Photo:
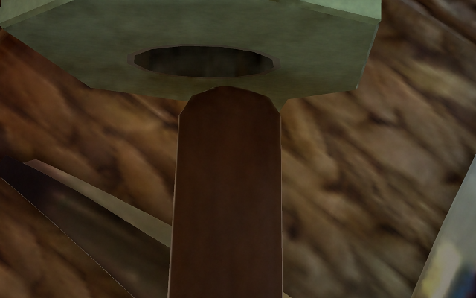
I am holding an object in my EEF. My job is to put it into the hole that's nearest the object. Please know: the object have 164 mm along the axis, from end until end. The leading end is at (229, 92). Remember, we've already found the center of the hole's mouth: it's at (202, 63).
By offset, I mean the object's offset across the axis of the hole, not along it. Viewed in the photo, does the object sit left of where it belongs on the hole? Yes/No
No
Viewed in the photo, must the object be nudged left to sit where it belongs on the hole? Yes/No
Yes
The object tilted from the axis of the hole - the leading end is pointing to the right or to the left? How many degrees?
Left, 1 degree
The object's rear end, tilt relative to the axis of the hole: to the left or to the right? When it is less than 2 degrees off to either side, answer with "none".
none
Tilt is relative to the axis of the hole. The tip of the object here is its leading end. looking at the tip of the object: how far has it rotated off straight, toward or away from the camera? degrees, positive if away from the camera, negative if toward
-4°
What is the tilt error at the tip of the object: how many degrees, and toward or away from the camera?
4° toward the camera
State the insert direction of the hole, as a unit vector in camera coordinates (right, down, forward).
[0.05, -0.99, 0.16]
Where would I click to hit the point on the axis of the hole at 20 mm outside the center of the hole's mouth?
(194, 186)
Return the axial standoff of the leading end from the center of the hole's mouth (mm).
4.7 mm
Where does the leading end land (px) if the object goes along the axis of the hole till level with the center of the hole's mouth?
(231, 65)
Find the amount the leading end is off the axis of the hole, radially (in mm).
4.8 mm
